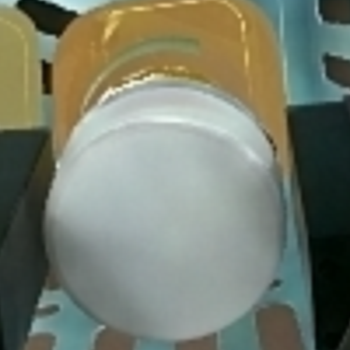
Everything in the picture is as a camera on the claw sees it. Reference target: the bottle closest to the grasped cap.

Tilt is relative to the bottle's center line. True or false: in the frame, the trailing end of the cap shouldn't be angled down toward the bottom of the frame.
True
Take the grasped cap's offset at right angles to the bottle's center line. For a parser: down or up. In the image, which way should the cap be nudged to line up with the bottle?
up
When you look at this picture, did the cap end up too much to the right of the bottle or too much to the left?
right
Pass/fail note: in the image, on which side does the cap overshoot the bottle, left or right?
Right
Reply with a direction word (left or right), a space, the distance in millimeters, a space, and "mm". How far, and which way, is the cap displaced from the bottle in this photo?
right 1.4 mm
